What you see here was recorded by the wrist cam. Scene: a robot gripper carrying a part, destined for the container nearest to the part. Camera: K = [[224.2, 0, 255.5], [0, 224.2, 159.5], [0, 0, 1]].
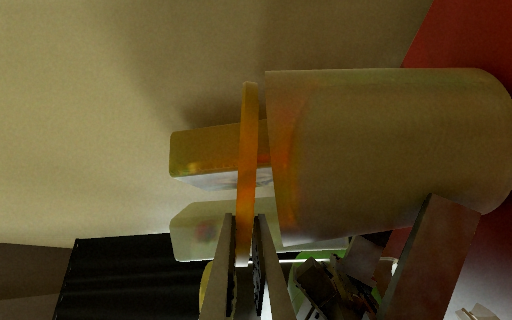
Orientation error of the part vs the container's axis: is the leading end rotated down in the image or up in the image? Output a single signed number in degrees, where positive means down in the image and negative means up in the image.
9

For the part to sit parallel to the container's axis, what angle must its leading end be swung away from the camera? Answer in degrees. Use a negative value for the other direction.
-12

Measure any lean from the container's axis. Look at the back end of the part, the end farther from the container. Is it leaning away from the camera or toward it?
Toward it

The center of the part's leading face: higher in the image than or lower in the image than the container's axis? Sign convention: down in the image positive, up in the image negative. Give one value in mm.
9.2

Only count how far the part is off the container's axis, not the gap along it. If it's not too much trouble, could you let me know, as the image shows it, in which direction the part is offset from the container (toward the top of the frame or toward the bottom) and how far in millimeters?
Toward the bottom of the frame, 9.2 mm
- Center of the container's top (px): (275, 160)
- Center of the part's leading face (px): (250, 175)
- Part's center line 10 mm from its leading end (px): (237, 174)
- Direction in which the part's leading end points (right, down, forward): [1.00, 0.05, 0.07]
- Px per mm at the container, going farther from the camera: 0.1
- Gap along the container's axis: 21.2 mm
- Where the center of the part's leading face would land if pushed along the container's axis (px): (276, 172)
